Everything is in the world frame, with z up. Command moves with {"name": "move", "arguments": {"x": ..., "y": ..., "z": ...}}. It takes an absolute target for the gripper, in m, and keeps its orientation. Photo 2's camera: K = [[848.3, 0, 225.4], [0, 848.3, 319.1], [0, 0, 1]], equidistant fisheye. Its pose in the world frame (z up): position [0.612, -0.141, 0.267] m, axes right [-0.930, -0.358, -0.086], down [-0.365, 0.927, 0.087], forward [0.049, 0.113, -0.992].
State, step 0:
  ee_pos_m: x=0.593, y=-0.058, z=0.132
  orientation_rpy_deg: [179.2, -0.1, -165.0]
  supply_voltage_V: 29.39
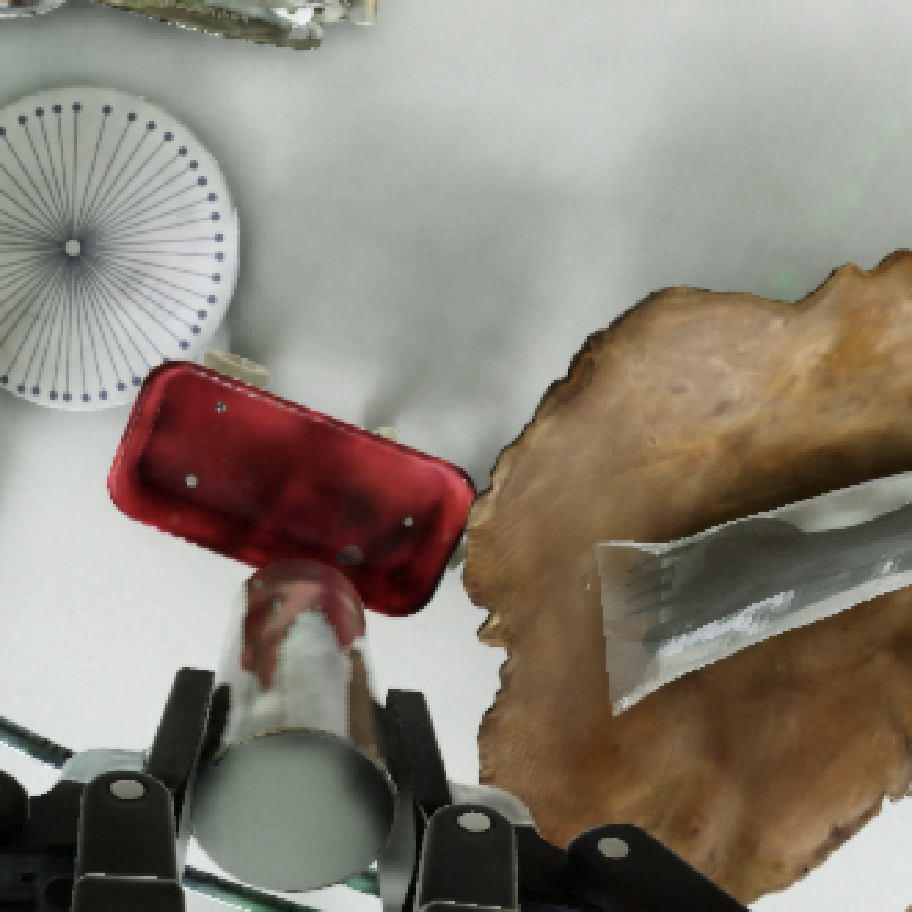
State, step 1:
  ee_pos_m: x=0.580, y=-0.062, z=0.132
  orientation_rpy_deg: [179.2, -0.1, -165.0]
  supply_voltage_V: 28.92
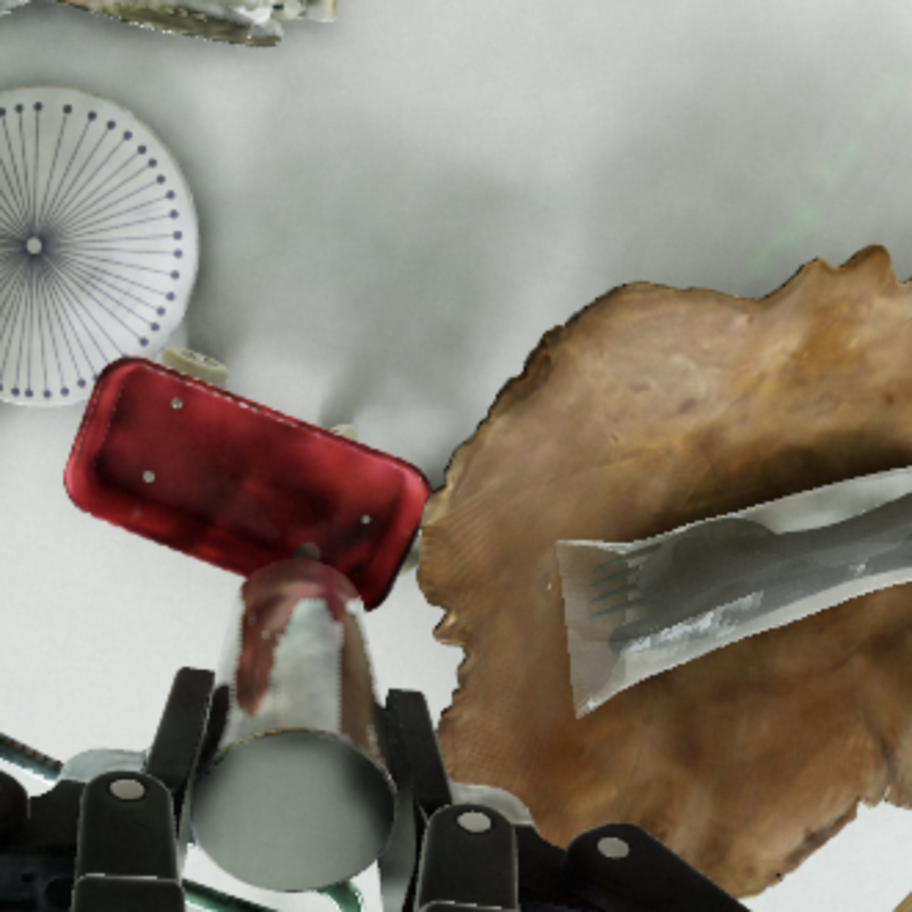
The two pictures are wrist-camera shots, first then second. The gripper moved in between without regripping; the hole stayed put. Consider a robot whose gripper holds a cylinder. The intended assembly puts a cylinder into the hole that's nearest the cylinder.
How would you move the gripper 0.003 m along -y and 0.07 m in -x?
{"name": "move", "arguments": {"x": 0.510, "y": -0.065, "z": 0.132}}
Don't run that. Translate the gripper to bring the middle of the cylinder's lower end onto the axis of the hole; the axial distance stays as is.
{"name": "move", "arguments": {"x": 0.601, "y": -0.076, "z": 0.132}}
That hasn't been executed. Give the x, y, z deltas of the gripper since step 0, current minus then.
x=-0.013, y=-0.004, z=0.000
